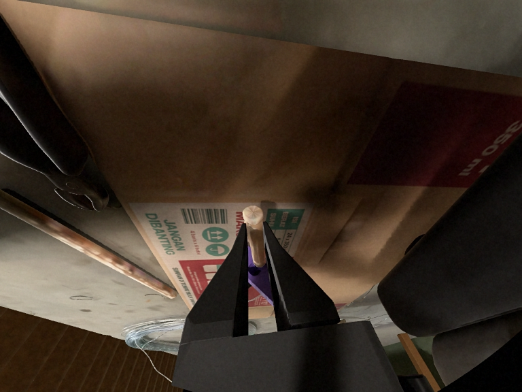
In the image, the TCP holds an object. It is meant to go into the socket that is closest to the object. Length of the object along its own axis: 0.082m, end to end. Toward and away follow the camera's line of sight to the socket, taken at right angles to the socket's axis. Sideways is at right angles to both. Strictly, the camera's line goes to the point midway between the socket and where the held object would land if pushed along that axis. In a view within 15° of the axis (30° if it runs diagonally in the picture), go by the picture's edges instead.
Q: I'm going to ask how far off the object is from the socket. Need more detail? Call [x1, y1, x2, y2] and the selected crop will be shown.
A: [210, 200, 310, 300]
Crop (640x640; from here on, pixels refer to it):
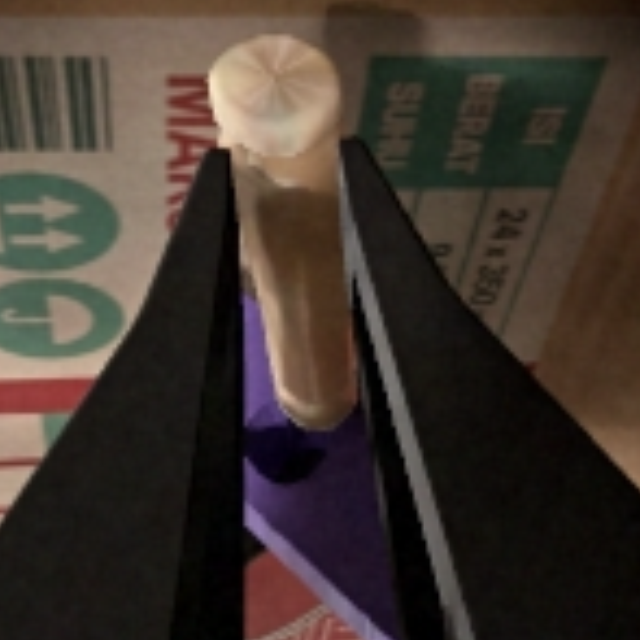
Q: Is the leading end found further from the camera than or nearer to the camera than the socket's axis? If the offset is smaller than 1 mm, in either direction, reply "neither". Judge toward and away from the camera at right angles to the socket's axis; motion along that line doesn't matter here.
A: Further
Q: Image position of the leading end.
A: (316, 391)
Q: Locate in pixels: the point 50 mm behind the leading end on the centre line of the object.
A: (294, 226)
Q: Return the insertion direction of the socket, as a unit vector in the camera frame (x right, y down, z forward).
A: [0.20, 0.73, 0.65]
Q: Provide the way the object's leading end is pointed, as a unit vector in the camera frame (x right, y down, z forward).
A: [0.06, 0.75, 0.66]
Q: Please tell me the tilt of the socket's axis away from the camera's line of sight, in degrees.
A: 27 degrees
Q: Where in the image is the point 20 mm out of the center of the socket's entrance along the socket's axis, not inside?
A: (257, 385)
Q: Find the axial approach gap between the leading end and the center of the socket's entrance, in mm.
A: 1.5 mm
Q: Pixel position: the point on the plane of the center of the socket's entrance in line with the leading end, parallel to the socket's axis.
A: (318, 394)
